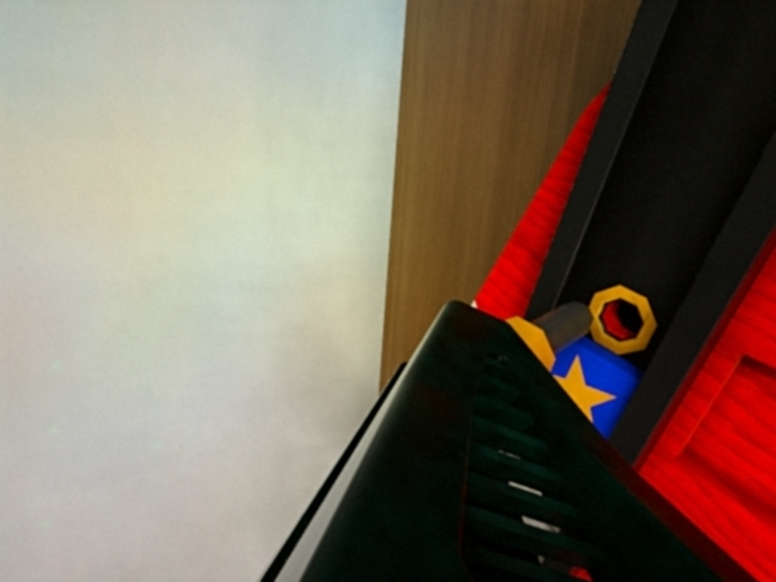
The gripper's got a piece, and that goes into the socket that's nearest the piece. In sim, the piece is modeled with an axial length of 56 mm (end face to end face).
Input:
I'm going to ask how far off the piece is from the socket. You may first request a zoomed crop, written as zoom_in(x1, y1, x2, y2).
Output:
zoom_in(430, 220, 630, 420)
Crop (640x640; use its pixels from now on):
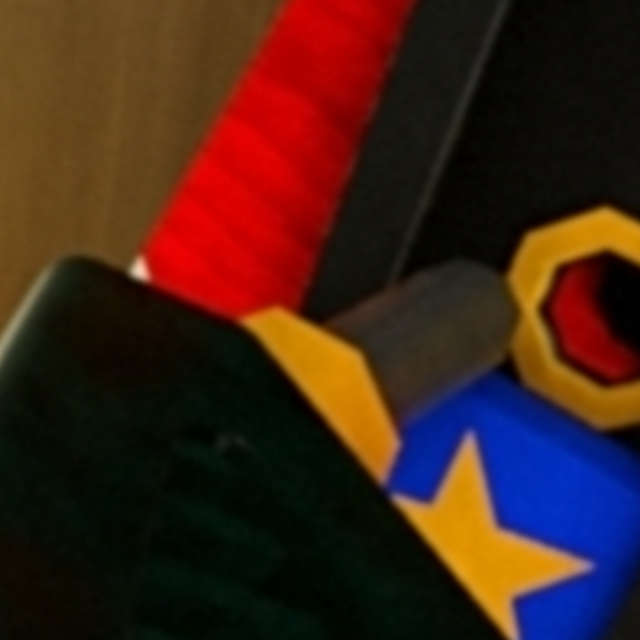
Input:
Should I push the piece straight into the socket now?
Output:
Not yet. Tilt the piece's back end 7.8° up in the image, pivoting on its leading end. Shift the piece 4.4 mm down in the image and 4.6 mm towards the camera. Then push it straight in.
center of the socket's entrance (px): (603, 320)
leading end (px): (478, 305)
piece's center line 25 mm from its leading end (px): (324, 398)
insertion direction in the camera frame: [0.79, -0.12, 0.60]
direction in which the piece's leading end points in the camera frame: [0.73, -0.24, 0.64]
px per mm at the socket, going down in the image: 11.9
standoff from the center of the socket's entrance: 9.5 mm
